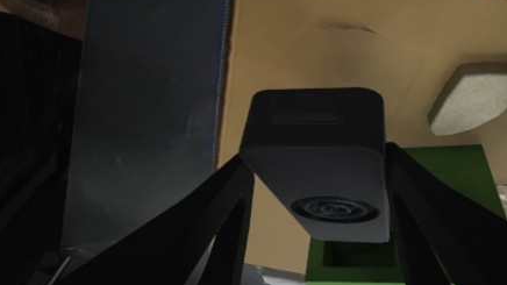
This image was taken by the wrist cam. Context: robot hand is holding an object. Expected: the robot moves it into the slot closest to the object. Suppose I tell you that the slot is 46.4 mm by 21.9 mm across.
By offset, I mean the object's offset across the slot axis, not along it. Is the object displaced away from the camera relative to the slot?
Yes
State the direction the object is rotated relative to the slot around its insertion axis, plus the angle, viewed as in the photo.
clockwise, 2°
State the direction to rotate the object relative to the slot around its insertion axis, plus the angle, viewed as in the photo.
counterclockwise, 2°
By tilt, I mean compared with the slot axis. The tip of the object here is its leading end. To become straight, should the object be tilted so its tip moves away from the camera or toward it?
It should be tilted so its tip moves toward the camera.
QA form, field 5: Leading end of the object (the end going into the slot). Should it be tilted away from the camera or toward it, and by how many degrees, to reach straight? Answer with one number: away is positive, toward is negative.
-14°
